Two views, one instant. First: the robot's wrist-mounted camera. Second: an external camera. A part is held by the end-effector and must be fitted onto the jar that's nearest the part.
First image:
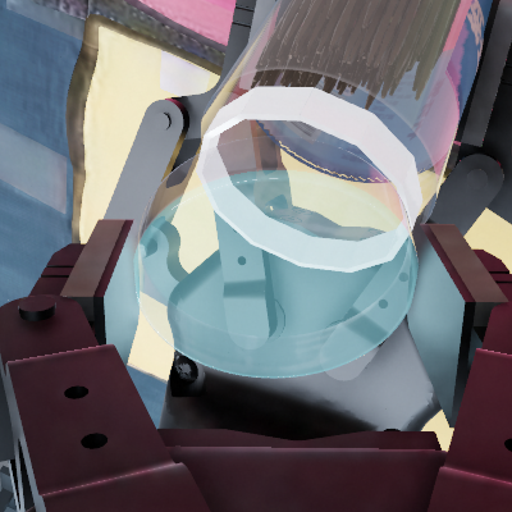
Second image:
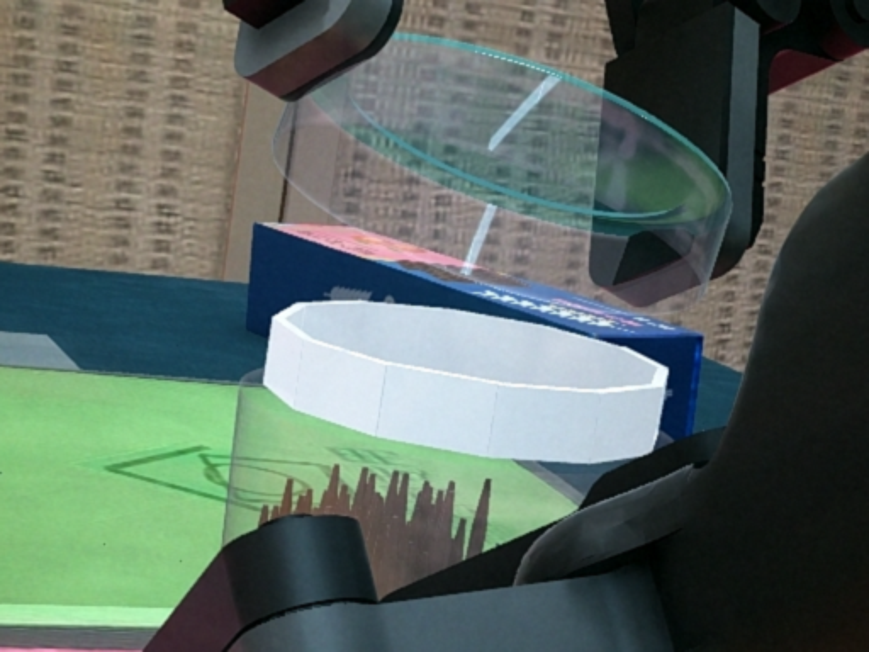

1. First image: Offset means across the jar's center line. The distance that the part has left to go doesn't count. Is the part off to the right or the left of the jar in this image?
The left

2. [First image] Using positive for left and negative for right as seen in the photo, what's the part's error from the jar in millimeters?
+1 mm

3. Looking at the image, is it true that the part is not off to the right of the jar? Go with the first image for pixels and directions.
Yes

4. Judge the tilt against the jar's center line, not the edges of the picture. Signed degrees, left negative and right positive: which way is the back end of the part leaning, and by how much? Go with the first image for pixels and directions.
+18°

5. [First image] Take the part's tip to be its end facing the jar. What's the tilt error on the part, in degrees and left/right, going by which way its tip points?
18° left

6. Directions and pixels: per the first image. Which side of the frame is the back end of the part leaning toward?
Right

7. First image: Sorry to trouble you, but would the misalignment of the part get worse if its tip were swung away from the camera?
Yes

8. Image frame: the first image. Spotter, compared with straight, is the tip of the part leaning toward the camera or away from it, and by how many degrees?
Away from the camera, 17°

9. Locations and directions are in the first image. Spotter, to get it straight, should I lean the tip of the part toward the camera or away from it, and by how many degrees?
Toward the camera, 17°
